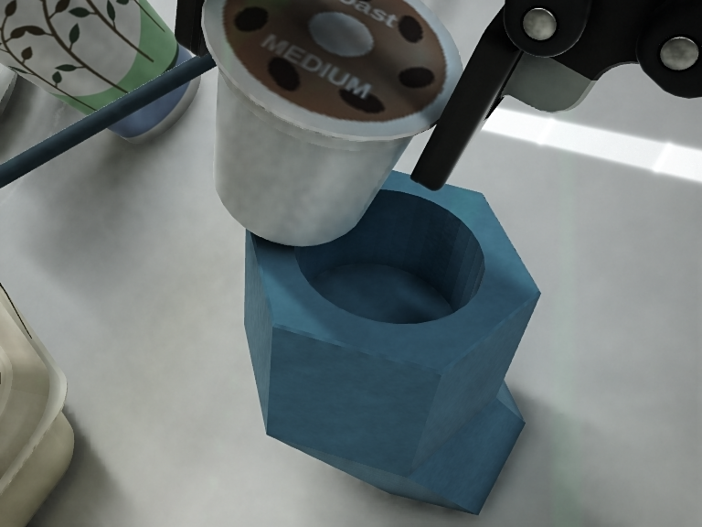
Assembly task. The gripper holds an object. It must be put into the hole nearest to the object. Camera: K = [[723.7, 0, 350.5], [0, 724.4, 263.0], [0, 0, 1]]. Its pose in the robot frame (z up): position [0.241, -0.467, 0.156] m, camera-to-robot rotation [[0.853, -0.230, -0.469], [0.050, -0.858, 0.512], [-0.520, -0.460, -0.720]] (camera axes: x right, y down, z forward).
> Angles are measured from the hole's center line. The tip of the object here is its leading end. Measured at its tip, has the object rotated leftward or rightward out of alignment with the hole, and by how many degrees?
Leftward, 10.2°
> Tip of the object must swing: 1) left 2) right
2
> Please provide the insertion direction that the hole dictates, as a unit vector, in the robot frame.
[-0.59, -0.26, -0.77]
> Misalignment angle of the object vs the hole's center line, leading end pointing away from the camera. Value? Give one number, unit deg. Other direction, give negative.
+9.4
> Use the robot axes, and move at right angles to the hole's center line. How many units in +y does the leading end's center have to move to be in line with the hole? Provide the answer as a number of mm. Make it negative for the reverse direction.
-12.5
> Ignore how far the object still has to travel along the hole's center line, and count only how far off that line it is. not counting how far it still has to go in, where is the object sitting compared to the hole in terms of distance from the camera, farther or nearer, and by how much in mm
farther, 11.5 mm
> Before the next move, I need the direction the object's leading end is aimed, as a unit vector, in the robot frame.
[-0.73, -0.08, -0.68]
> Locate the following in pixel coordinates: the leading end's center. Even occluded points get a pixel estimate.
(290, 185)
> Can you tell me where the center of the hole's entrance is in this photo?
(390, 250)
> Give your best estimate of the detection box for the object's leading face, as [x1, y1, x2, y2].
[213, 128, 364, 248]
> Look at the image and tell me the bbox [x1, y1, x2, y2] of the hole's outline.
[295, 189, 484, 323]
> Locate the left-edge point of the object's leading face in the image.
(213, 165)
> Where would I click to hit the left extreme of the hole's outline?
(294, 237)
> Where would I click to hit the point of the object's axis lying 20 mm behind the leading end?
(309, 126)
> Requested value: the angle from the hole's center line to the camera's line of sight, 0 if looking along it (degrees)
47.4
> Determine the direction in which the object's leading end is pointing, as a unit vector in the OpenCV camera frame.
[-0.27, 0.55, 0.79]
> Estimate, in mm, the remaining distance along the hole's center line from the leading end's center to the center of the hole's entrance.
5.8 mm
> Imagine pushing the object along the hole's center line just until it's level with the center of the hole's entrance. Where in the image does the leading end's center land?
(289, 204)
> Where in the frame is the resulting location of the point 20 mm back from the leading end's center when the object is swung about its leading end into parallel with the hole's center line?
(295, 113)
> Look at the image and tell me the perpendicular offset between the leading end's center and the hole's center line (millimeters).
27.8
